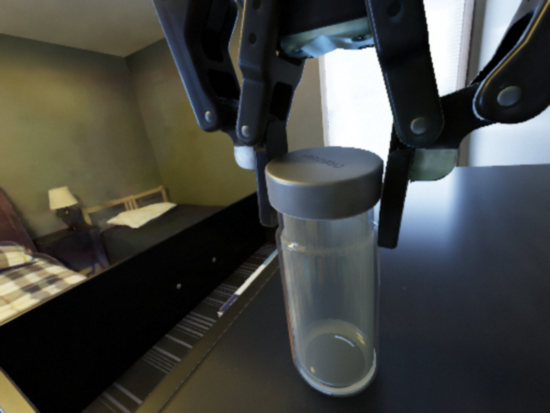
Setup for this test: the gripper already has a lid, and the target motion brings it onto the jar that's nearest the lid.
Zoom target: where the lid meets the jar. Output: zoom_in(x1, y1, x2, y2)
zoom_in(240, 110, 420, 290)
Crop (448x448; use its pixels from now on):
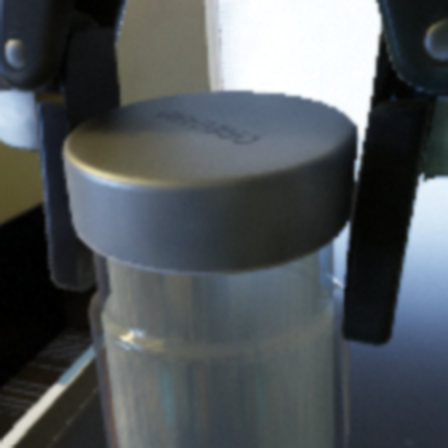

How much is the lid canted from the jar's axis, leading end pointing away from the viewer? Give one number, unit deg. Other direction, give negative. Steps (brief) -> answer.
If it were straight, the lid would be seen about 74° from end-on
It's seen about 65° from end-on
Its top leans 74 - 65 = 9° toward the viewer, so its leading end points away from the viewer
So: +9

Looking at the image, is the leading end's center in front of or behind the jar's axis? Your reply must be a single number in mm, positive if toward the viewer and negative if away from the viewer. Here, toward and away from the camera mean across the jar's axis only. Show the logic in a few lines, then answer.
Leading end at x=205, y=206, jar at x=211, y=286
Gap along the axis ≈ 14.6 mm
Pushed straight on, it lands at x=211, y=285
Its miss has a component of 0.7 px away from the viewer
Scale that way ≈ 2.29 px/mm
Offset = 0.7 / 2.29 = 0.3 mm
So: -0.3

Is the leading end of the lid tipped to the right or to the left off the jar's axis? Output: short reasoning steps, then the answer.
Leading end at x=205, y=206
10 mm back along its center line: x=203, y=149
If it were straight, that would be at x=200, y=146
The difference has a component of 2.6 px to the right
At about 6.34 px/mm, that's 2.6 / 6.34 = 0.4 mm
Its top leans asin(0.4 / 10) = 2° that way, so its leading end points to the left
So: Left
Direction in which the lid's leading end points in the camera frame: [0.12, 0.88, 0.46]
